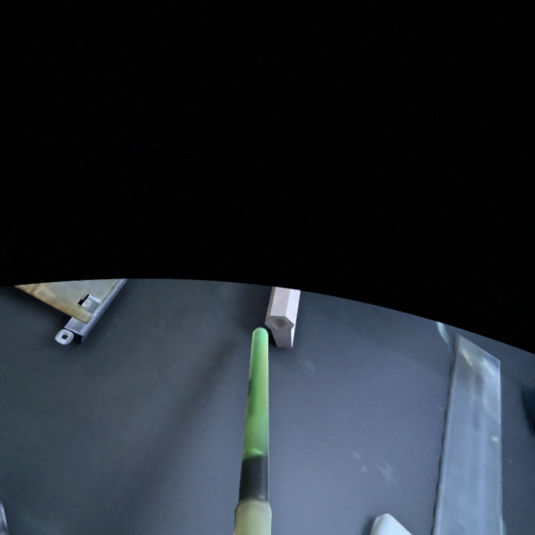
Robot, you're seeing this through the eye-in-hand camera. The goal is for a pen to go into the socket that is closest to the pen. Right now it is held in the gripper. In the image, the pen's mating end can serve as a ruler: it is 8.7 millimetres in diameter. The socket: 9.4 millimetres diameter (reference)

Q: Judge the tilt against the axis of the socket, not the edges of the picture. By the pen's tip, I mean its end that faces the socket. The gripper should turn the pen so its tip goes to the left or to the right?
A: So the tip goes to the right.
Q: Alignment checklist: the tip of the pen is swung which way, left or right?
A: left
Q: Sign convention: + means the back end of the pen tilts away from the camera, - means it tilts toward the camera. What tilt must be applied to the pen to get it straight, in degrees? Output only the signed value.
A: +16.9
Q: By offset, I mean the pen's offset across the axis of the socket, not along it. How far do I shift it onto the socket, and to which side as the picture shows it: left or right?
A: 9.1 mm to the right
